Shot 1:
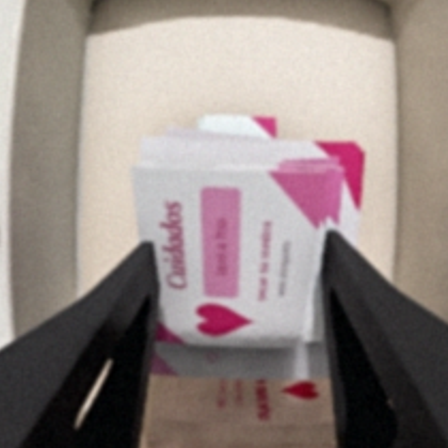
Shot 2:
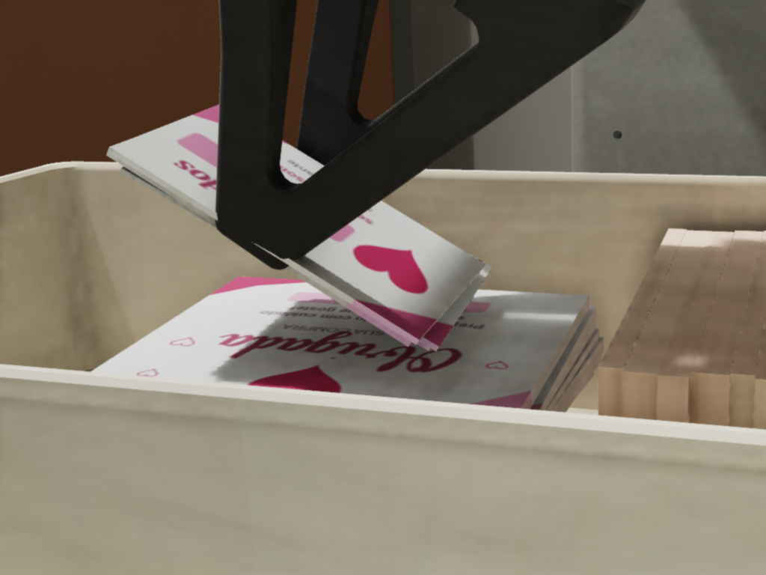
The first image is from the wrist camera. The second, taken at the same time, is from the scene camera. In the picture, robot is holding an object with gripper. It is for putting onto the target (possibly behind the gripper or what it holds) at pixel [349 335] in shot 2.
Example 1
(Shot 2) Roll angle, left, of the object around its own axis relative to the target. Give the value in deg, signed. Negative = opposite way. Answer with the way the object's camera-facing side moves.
0
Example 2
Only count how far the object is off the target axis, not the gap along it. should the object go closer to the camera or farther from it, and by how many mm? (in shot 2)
closer to the camera, 3.0 mm
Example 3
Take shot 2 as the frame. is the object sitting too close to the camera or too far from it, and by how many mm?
too far from the camera, 3.0 mm
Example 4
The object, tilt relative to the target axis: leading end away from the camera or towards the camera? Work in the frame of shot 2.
away
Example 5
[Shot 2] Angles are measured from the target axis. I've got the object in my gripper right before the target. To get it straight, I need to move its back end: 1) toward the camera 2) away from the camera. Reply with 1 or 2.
2
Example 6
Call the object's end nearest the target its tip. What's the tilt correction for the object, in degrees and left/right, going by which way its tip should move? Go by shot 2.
27° right
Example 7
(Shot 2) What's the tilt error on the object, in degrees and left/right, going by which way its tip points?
27° left
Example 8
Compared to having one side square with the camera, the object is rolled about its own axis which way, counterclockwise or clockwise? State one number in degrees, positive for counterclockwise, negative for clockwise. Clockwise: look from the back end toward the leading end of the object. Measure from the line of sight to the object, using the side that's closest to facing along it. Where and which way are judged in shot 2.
-13
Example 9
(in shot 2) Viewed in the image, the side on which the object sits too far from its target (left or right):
Left
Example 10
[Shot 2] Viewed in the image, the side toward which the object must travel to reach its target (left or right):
Right
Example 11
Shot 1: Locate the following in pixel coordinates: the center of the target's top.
(245, 267)
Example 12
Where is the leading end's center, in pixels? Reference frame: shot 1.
(250, 265)
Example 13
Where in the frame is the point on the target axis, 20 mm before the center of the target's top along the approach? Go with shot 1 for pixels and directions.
(246, 284)
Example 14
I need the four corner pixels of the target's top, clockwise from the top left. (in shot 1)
(139, 135), (358, 140), (344, 378), (137, 373)
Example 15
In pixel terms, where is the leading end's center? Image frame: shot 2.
(317, 225)
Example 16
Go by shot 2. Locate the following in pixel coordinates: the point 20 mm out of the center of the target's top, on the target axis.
(344, 236)
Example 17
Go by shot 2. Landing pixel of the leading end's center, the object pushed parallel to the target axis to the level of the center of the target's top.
(324, 331)
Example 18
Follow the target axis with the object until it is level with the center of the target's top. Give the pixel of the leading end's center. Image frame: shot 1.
(249, 250)
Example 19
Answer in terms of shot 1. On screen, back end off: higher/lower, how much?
Lower, 30°
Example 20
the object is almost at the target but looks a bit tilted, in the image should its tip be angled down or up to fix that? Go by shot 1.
its tip should be angled down.
